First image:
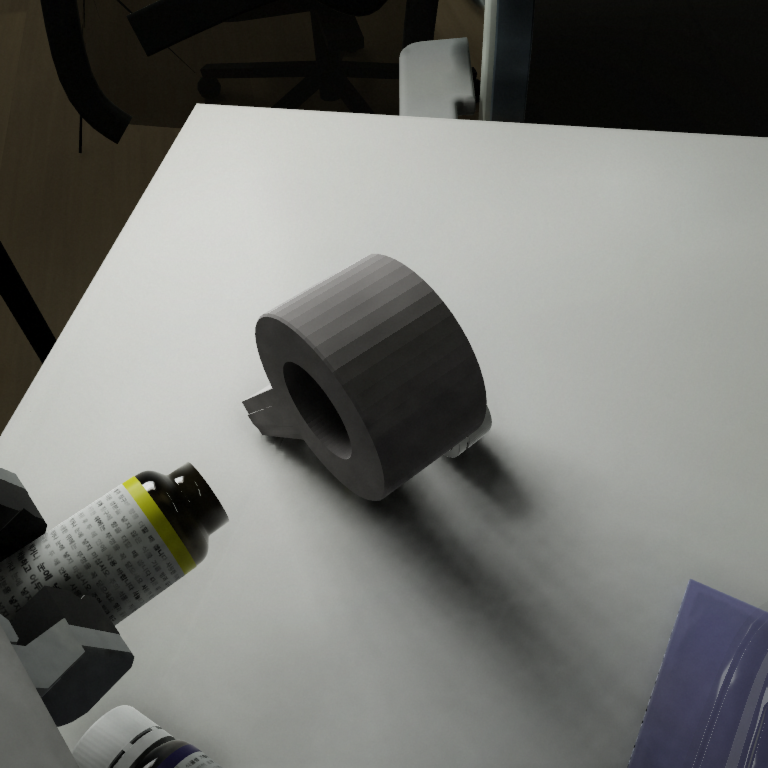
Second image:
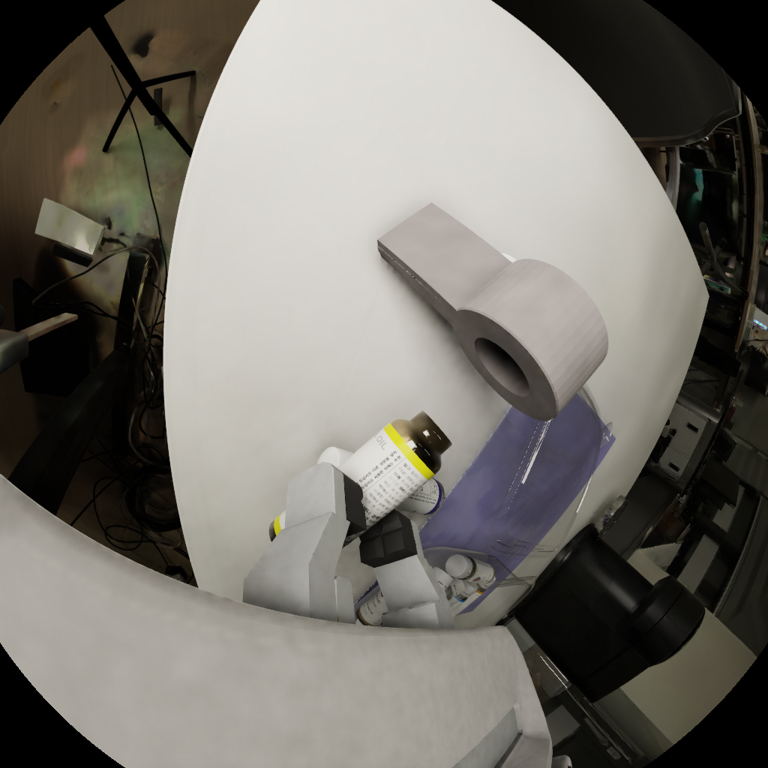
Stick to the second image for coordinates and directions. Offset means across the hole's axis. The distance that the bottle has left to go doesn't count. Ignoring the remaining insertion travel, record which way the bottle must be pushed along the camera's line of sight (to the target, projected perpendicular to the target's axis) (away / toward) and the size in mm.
Toward, 1.9 mm
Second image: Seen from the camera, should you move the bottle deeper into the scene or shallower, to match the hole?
Shallower
